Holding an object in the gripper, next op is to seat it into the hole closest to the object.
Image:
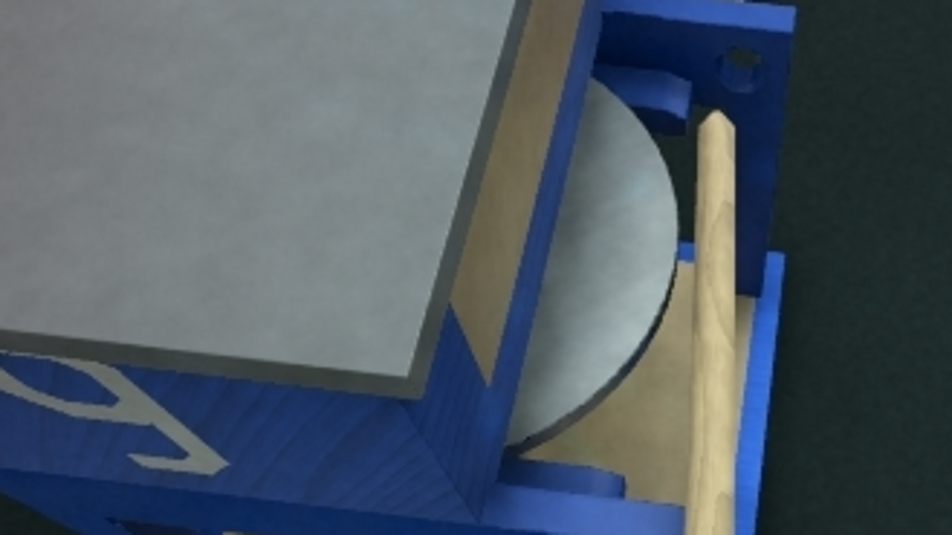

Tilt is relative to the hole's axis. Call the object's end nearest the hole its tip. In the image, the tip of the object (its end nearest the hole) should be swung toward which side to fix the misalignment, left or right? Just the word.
right

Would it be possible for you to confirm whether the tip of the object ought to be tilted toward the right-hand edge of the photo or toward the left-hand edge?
It ought to be tilted toward the right-hand edge.

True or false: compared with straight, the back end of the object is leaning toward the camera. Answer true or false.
true

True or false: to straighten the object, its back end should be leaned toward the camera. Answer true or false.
false

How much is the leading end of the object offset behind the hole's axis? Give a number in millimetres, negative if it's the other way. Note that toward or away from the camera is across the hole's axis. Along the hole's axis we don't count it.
3

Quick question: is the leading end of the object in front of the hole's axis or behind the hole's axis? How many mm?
Behind, 3 mm

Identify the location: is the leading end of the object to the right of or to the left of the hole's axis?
Left
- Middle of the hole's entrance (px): (741, 70)
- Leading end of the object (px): (717, 117)
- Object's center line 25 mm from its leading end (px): (715, 191)
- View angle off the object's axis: 35°
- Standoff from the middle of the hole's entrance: 12 mm
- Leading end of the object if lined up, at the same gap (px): (735, 111)
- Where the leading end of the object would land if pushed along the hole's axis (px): (723, 77)
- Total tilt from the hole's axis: 12°
